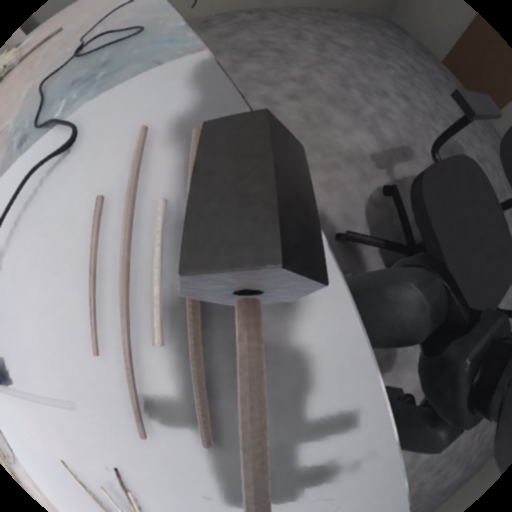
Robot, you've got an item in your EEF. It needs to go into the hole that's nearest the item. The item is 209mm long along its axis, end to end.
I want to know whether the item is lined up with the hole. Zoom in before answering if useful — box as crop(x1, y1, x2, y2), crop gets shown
crop(200, 270, 320, 390)
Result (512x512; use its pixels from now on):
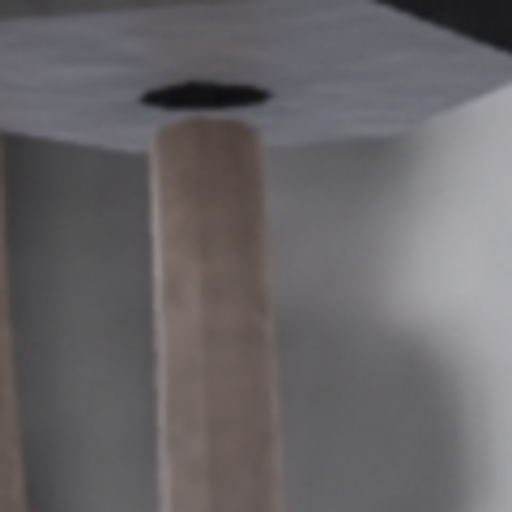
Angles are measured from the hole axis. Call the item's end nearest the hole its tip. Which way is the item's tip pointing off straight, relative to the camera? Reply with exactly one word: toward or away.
away
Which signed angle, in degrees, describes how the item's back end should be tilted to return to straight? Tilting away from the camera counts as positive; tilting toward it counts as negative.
+7°
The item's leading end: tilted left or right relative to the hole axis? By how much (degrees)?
left, 1°
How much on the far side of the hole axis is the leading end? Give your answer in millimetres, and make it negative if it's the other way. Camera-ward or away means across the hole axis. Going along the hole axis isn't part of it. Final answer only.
0.6
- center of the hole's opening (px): (206, 97)
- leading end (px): (204, 133)
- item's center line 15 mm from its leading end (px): (212, 367)
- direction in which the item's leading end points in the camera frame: [-0.04, -0.87, 0.49]
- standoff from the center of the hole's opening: 2.2 mm
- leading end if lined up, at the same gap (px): (207, 131)
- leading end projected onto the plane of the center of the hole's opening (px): (203, 99)
